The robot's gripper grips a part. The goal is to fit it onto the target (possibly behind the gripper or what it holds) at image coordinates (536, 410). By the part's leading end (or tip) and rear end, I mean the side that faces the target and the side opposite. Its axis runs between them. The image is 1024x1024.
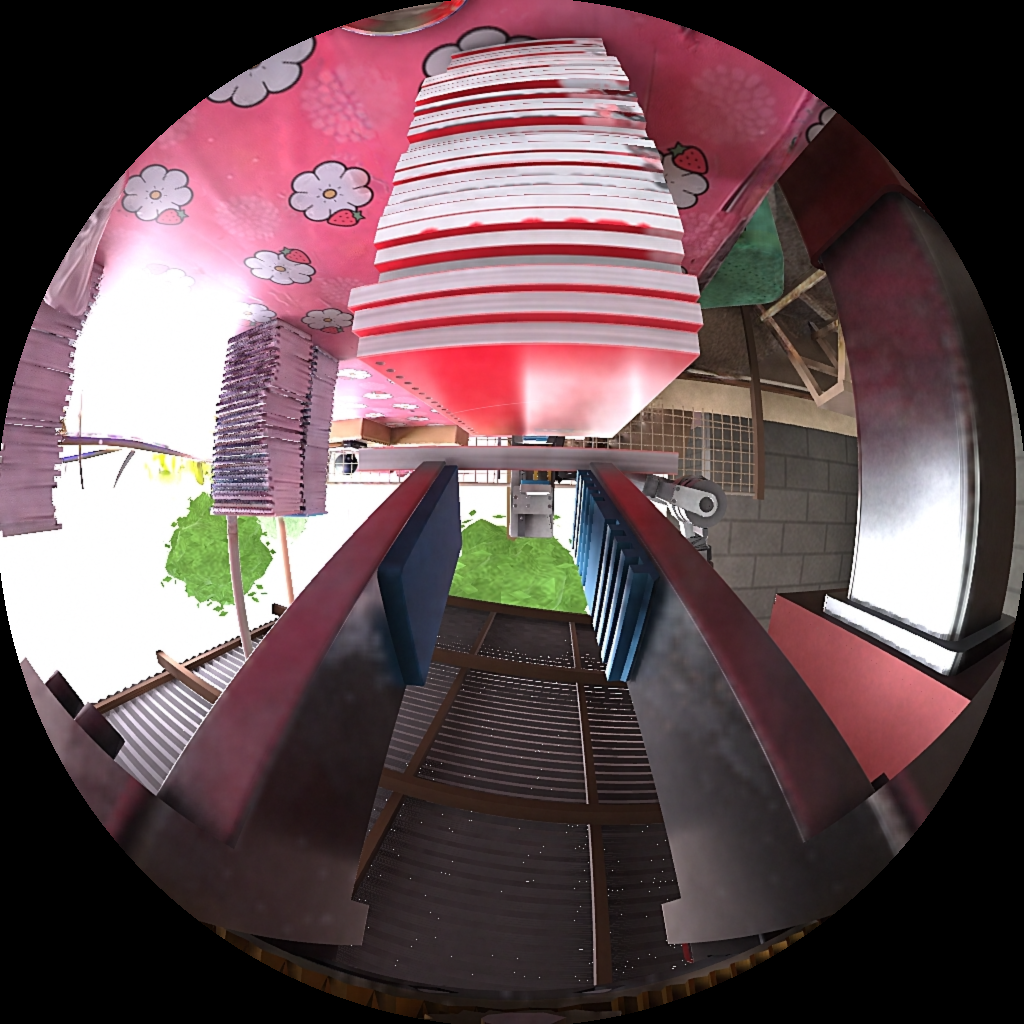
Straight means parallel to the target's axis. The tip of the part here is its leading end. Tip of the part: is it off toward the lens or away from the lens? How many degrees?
Toward the lens, 5.5°
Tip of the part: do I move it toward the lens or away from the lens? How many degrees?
Away from the lens, 5.5°
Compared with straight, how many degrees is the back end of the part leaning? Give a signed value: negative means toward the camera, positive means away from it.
+5.5°
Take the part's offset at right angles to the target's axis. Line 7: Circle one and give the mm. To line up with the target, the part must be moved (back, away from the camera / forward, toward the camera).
Forward, toward the camera, 10 mm
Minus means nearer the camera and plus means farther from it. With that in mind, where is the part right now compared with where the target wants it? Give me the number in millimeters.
+10 mm
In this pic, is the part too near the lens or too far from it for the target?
Too far
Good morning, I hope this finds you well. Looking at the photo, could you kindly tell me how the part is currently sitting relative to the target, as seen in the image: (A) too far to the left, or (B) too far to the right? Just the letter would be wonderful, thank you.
A
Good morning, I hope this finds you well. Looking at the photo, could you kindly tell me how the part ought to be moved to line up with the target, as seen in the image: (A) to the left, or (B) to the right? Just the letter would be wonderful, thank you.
B
